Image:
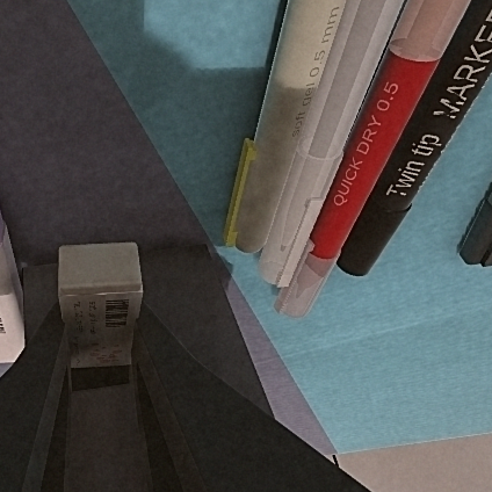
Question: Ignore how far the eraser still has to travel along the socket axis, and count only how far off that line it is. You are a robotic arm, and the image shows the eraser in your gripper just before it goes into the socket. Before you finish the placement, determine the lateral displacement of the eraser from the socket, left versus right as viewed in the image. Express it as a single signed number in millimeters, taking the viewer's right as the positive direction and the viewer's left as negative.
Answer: -0.6 mm
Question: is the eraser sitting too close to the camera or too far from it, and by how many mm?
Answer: too far from the camera, 2.1 mm
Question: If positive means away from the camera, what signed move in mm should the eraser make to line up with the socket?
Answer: -2.1 mm
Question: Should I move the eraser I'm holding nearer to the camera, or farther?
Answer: I should move it nearer.
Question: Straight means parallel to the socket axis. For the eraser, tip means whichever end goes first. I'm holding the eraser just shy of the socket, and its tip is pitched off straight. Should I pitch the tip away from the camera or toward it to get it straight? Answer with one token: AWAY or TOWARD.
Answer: TOWARD
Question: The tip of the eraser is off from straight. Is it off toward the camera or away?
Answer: away
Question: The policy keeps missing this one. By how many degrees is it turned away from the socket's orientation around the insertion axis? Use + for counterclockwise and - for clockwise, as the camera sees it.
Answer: -5°
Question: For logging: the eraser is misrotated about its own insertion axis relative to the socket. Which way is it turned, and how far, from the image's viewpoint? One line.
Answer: clockwise 5 degrees
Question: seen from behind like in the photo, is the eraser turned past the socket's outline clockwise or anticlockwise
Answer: clockwise
